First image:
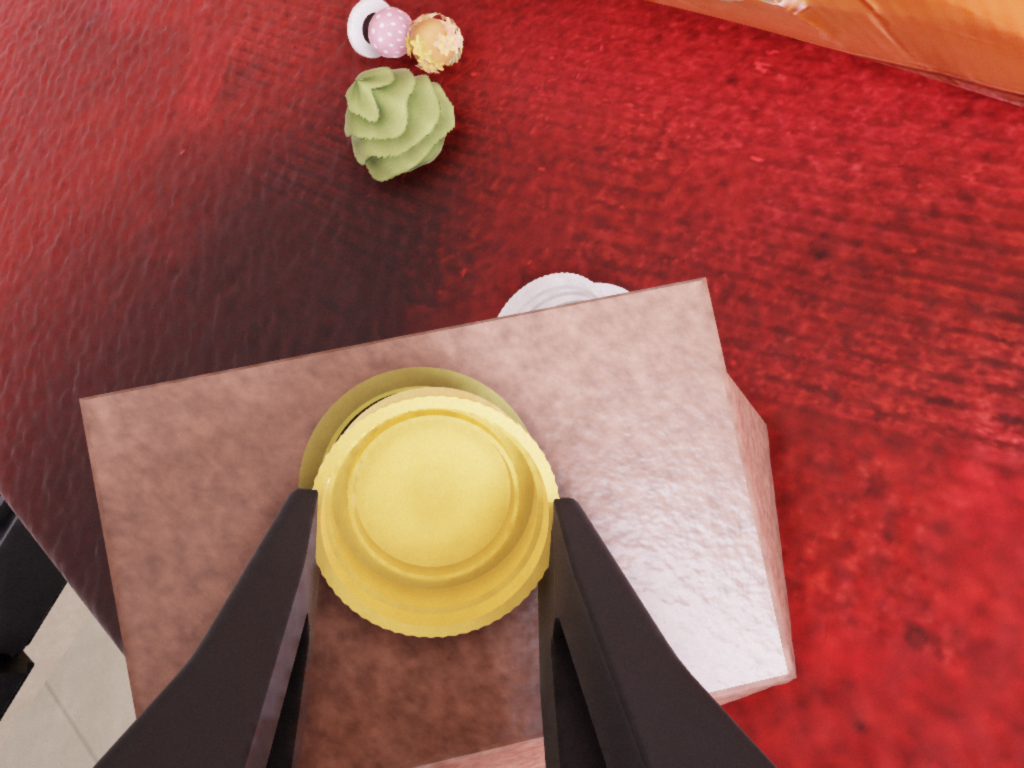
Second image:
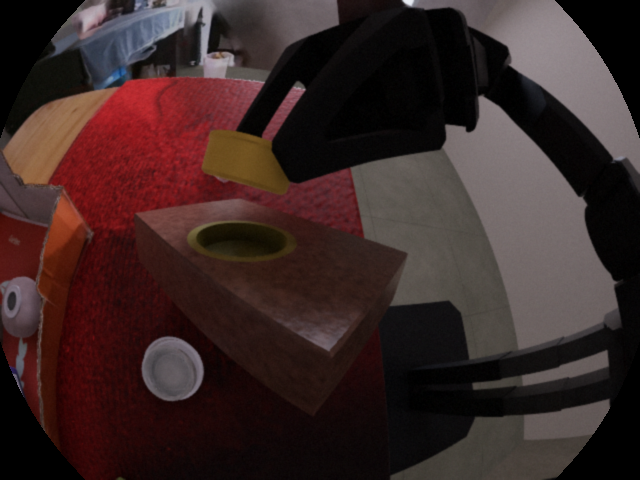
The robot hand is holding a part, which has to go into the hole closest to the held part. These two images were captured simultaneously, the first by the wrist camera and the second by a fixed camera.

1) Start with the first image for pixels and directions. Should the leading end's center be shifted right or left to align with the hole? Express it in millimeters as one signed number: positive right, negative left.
-2.0

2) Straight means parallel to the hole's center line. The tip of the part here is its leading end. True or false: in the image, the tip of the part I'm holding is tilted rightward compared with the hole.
False

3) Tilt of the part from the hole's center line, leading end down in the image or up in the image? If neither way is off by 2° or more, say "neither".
up

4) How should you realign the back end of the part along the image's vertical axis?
Tilt it up

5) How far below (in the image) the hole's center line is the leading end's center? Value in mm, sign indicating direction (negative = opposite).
-0.2
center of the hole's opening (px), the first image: (421, 487)
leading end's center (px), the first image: (433, 490)
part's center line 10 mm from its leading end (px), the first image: (435, 512)
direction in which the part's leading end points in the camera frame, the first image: [-0.11, -0.17, 0.98]
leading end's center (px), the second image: (242, 183)
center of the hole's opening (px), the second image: (242, 236)
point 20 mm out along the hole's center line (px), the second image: (246, 178)
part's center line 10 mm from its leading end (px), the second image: (252, 155)
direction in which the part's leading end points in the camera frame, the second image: [-0.30, 0.95, 0.12]
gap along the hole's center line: 18.1 mm
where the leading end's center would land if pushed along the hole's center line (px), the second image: (239, 234)
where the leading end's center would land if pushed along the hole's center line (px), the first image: (433, 486)

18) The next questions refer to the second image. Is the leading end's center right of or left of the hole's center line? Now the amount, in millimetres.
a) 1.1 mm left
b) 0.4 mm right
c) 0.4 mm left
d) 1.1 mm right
a
